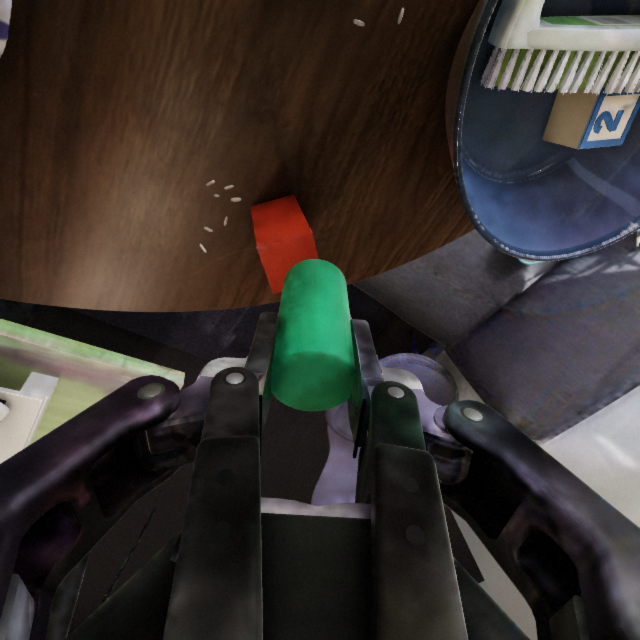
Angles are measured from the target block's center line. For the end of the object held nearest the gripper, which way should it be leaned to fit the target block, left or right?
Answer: right
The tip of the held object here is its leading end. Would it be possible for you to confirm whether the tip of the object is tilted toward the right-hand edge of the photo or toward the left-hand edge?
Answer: It is tilted toward the right-hand edge.
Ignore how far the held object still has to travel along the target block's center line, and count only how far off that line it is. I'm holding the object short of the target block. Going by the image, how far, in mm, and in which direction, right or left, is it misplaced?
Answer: 7.3 mm, right
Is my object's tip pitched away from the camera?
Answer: Yes.
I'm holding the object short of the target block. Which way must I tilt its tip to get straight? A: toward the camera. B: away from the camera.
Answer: A
